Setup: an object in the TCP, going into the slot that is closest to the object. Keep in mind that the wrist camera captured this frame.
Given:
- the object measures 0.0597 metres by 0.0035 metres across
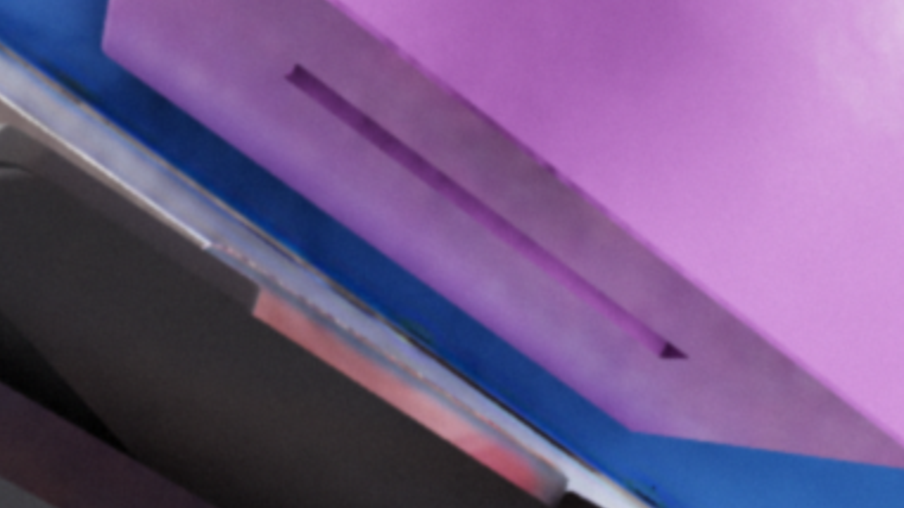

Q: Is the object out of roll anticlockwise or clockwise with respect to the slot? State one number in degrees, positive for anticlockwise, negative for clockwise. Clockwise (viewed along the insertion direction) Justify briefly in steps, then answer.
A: Across its leading end, its midline runs from (212, 238) to (566, 473)
Matched to the slot, that would run from (210, 239) to (569, 474)
So it's rolled about 2° clockwise
Answer: -2
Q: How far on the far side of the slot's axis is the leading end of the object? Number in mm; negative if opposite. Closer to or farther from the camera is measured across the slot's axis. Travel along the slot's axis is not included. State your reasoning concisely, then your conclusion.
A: Leading end at (399, 362), slot at (493, 222)
Gap along the axis ≈ 21.3 mm
Pushed straight in, it lands at (483, 232)
Its miss has a component of 13.9 px further from the camera
Scale that way ≈ 2.09 px/mm
Offset = 13.9 / 2.09 = 6.7 mm
Answer: 6.7
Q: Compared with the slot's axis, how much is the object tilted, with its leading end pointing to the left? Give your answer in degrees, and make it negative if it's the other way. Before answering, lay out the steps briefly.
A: Leading end at (399, 362)
10 mm back along its center line: (359, 428)
If it were straight, that would be at (358, 427)
The difference has a component of 1.7 px to the right
At about 7.69 px/mm, that's 1.7 / 7.69 = 0.2 mm
Its tail end leans asin(0.2 / 10) = 1° that way, so its leading end points to the left
Answer: 1
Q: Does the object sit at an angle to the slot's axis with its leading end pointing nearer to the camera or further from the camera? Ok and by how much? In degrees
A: nearer, 1°
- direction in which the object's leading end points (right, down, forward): [0.50, -0.84, 0.22]
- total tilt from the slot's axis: 1°
